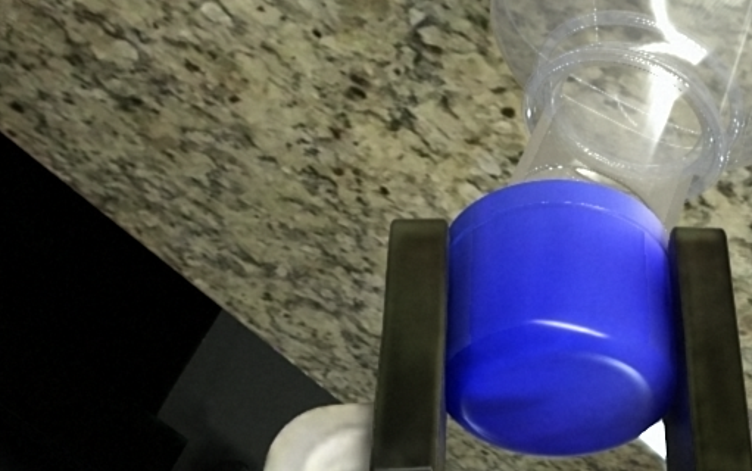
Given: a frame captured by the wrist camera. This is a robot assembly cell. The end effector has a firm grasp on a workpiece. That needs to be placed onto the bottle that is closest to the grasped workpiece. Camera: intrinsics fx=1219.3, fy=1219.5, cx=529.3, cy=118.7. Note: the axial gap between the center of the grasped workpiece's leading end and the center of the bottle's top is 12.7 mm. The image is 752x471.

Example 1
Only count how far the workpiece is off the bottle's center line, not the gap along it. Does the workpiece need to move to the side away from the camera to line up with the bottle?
Yes
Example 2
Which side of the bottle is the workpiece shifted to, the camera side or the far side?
The camera side, 7 mm.
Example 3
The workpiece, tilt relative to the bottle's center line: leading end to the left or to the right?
left
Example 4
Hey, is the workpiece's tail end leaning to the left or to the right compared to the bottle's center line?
right
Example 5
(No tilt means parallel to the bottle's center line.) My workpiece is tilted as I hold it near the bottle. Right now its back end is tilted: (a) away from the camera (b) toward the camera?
b
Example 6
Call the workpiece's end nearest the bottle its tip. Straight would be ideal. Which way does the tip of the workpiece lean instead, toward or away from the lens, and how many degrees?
Away from the lens, 5°
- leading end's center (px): (555, 254)
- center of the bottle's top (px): (585, 220)
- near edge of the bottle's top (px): (608, 168)
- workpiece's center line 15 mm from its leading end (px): (556, 347)
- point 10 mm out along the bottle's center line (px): (564, 272)
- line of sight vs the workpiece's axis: 51 degrees
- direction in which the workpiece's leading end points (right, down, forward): [0.01, -0.71, 0.71]
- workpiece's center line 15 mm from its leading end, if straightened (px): (518, 342)
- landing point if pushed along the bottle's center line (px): (583, 188)
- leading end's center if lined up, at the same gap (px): (558, 286)
